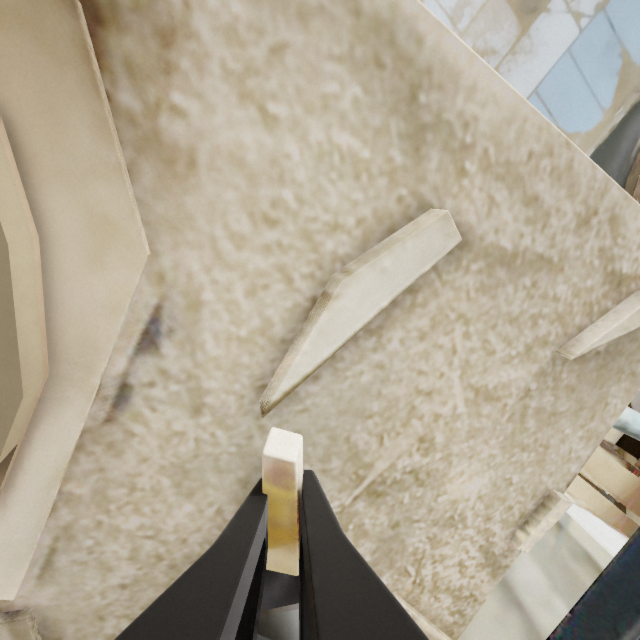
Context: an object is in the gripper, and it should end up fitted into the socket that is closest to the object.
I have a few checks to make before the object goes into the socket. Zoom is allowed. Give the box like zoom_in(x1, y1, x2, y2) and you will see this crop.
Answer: zoom_in(190, 410, 400, 620)
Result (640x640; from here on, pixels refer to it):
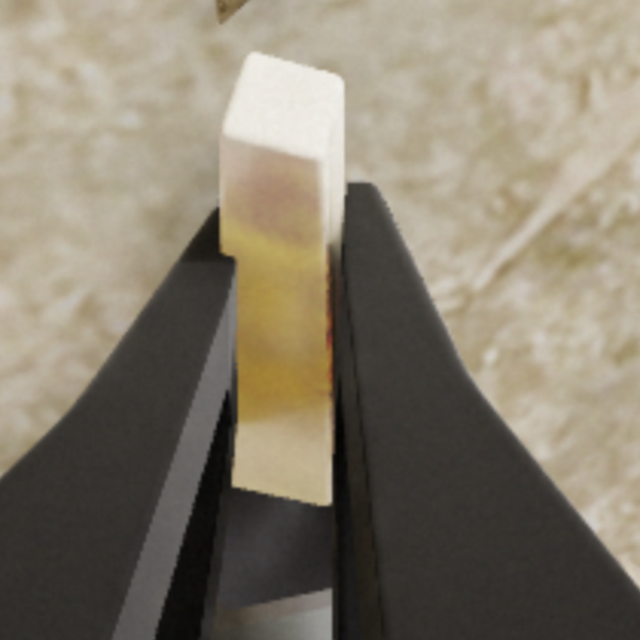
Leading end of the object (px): (287, 450)
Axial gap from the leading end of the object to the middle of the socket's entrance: 5.2 mm
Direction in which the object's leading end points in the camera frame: [-0.04, 0.91, 0.42]
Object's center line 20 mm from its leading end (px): (287, 316)
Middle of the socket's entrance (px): (284, 528)
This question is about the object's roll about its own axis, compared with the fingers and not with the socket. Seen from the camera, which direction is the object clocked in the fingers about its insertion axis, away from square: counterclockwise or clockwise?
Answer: clockwise
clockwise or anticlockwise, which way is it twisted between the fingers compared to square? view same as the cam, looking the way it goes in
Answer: clockwise
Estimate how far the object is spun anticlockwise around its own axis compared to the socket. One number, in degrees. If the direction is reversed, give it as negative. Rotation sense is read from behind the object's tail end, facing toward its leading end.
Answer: -21
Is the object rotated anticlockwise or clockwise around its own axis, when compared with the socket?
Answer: Clockwise
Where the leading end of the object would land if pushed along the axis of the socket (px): (287, 487)
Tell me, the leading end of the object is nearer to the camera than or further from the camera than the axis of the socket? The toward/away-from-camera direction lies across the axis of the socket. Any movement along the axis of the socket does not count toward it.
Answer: Further
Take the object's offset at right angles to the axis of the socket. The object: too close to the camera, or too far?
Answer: Too far
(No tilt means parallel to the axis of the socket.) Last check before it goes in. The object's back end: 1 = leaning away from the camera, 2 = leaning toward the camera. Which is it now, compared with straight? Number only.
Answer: 2
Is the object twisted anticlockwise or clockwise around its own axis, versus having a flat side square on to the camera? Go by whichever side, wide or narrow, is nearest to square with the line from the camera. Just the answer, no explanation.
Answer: Clockwise
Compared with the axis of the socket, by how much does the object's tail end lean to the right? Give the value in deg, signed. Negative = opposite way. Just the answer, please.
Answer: 0
